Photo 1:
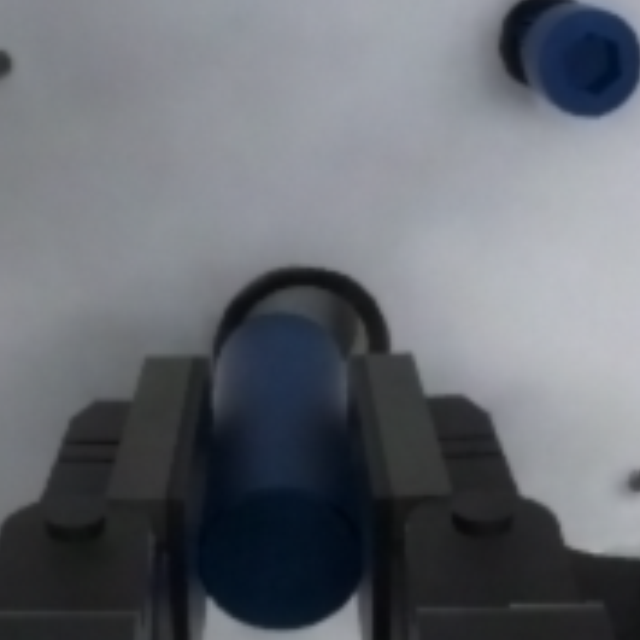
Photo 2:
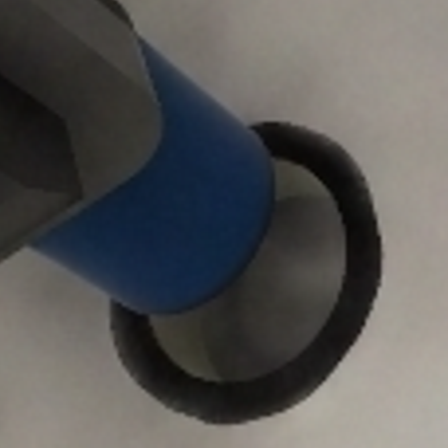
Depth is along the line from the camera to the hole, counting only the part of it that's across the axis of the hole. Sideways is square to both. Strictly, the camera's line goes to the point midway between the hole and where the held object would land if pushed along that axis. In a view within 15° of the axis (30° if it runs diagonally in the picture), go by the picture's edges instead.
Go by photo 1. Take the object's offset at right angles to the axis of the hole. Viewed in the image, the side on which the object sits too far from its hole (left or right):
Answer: Left

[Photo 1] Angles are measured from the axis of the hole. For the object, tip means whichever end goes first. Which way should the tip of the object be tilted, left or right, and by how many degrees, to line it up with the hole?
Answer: Left, 6.1 degrees

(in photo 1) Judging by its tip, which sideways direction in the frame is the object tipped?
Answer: Right

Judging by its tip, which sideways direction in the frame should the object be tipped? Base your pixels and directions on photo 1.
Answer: Left
